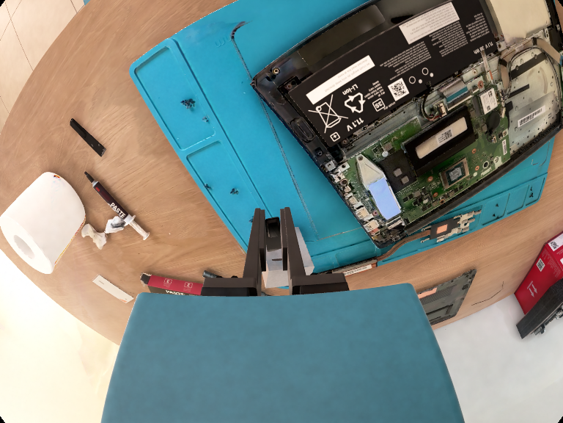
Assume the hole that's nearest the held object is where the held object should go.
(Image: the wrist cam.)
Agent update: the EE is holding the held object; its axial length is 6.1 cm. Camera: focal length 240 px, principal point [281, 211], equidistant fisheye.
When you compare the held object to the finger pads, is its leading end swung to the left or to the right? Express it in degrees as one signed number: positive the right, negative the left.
1

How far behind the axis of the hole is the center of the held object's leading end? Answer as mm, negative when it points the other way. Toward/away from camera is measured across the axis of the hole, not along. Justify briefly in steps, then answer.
Leading end at [274, 250], hole at [279, 259]
Gap along the axis ≈ 13.6 mm
Pushed straight in, it lands at [273, 259]
Its miss has a component of 1.2 px toward the viewer
Scale that way ≈ 0.78 px/mm
Offset = 1.2 / 0.78 = 1.5 mm
Answer: -1.5

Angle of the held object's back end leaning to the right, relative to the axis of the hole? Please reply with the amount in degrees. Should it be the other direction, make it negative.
-5

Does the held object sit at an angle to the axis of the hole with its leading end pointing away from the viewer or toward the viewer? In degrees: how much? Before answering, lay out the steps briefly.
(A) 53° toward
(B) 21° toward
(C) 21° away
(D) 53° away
Leading end at [274, 250]
50 mm back along its center line: [273, 225]
If it were straight, that would be at [282, 208]
The difference has a component of 15.2 px toward the viewer
At about 0.83 px/mm, that's 15.2 / 0.83 = 18.3 mm
Its back end leans asin(18.3 / 50) = 21° that way, so its leading end points away from the viewer
Answer: C

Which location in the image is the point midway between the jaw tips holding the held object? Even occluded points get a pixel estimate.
[272, 220]

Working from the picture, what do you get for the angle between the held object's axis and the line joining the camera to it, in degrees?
21°

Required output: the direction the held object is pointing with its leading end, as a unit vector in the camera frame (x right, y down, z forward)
[0.00, 0.51, 0.86]

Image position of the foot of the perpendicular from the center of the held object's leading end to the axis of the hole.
[281, 250]
